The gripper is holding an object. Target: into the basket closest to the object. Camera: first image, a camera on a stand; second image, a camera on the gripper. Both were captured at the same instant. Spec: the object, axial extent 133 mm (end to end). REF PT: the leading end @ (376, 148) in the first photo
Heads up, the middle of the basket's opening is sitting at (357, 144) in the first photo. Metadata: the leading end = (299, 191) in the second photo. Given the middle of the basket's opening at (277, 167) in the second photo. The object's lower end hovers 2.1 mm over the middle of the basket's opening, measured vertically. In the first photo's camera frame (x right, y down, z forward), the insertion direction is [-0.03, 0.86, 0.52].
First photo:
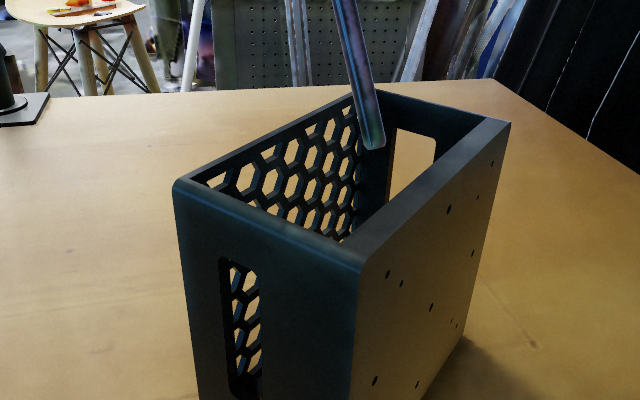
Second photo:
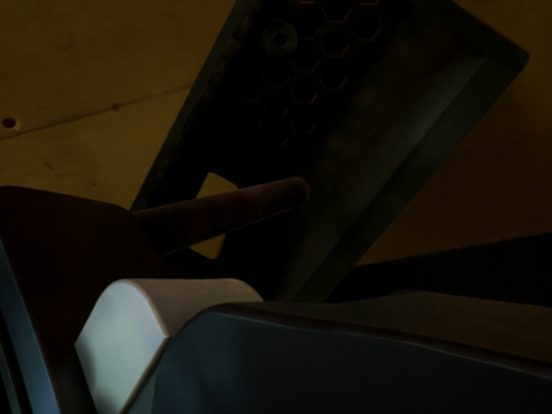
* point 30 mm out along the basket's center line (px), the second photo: (265, 215)
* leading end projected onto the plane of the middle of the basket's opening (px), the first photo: (375, 153)

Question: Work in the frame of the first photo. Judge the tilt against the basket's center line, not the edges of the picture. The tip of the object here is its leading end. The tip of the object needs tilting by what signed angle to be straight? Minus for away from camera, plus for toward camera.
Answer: -21°
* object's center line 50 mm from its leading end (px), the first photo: (347, 18)
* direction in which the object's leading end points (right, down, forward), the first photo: [0.23, 0.96, 0.14]
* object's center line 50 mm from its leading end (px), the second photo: (227, 212)
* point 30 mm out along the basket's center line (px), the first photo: (362, 71)
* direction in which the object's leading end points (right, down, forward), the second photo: [0.38, -0.13, 0.92]
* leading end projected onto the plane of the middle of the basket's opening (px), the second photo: (299, 188)

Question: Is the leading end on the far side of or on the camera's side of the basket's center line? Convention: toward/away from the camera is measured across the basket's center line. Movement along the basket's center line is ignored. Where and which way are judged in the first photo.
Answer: camera's side

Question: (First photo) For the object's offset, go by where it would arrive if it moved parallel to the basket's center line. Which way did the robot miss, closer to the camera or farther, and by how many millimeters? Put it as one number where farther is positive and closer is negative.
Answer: -7.1 mm

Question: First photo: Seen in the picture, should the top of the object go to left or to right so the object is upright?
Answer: right

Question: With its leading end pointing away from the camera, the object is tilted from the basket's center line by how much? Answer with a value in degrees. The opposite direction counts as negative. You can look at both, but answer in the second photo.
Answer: 19

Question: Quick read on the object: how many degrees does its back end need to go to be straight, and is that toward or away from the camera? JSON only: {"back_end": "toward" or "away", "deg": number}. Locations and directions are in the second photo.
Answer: {"back_end": "away", "deg": 19}
